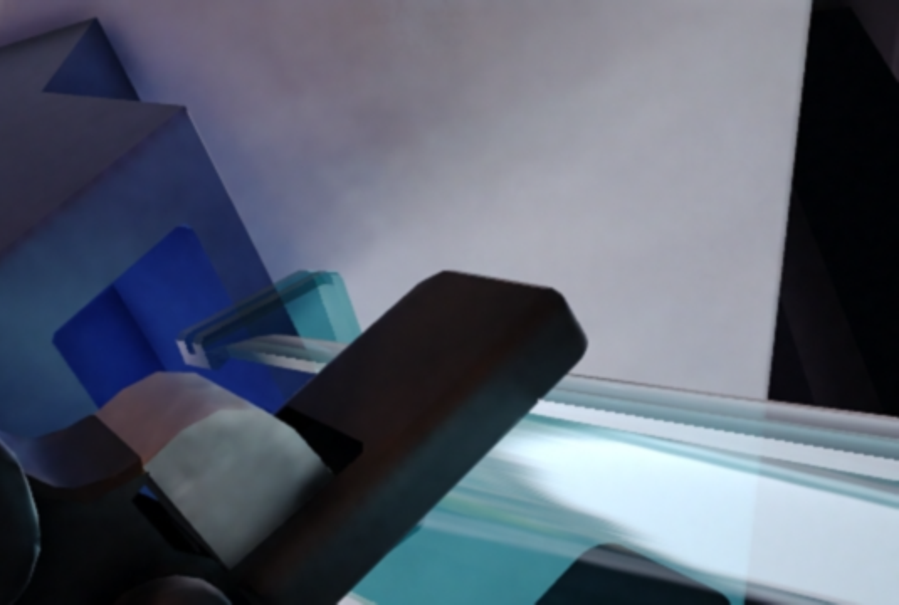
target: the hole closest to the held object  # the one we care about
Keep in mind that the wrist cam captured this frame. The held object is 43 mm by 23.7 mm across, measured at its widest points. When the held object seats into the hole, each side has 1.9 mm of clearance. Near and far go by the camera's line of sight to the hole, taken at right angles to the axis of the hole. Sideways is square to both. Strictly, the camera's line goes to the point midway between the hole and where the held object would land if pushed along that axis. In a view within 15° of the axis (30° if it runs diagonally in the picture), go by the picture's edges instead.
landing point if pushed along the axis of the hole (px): (211, 397)

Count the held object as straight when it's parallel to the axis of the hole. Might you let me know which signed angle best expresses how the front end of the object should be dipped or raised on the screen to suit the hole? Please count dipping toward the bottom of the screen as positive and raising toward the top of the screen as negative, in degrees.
-3.3°

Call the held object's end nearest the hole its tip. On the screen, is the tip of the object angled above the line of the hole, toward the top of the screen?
No
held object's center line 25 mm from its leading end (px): (400, 459)
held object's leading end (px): (295, 430)

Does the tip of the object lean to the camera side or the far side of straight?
It leans to the far side, by 14.1°.

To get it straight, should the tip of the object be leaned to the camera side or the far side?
Lean it 14.1° to the camera side.
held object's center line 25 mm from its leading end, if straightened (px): (426, 482)

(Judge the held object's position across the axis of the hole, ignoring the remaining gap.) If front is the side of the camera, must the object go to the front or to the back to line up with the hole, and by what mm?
To the front, 4.8 mm.

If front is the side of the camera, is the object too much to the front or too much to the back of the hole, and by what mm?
Too much to the back, 4.8 mm.
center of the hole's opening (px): (190, 389)

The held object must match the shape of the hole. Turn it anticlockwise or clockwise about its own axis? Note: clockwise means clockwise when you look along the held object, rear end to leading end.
anticlockwise

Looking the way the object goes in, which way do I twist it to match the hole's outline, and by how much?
Counterclockwise, 14.0°
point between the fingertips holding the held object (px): (608, 450)
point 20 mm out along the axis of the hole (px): (276, 423)
